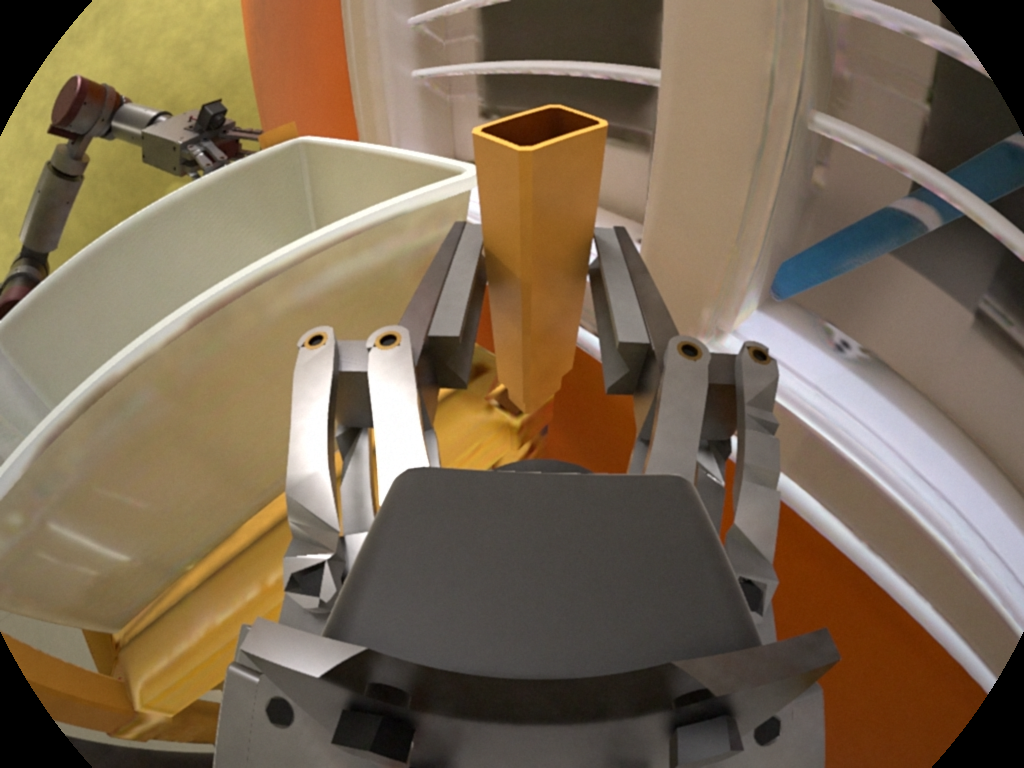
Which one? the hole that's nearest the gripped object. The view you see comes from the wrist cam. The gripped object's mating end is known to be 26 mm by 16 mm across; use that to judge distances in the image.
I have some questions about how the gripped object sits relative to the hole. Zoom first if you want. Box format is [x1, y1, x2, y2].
[380, 180, 680, 480]
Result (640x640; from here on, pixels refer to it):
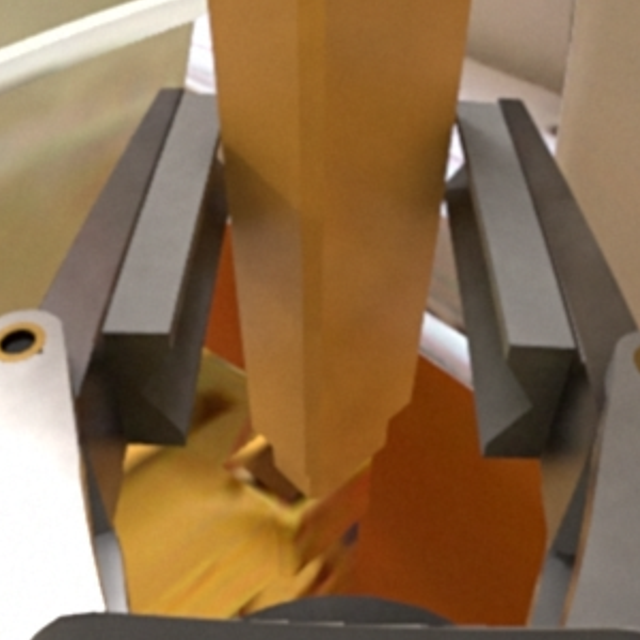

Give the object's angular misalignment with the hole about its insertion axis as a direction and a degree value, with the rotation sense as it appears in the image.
clockwise 5 deg

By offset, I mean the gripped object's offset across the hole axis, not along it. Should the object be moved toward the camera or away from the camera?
away from the camera

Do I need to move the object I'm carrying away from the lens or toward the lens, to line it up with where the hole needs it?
I need to move it away from the lens.

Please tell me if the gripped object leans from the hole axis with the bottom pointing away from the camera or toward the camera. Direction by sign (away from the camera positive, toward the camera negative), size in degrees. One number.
+13

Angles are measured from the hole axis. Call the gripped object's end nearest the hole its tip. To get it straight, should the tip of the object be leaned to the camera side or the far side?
Lean it 13° to the camera side.
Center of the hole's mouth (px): (297, 453)
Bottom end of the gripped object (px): (330, 451)
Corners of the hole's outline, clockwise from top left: (237, 465), (307, 411), (355, 441), (285, 499)
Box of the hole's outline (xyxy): [237, 411, 355, 499]
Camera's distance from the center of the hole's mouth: 22.1 cm
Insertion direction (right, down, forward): [0.03, 0.70, 0.71]
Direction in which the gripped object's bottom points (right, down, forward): [0.03, 0.52, 0.85]
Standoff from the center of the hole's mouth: 9.2 mm
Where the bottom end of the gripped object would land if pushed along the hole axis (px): (330, 475)
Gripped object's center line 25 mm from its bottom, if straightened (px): (332, 376)
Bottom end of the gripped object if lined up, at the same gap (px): (296, 428)
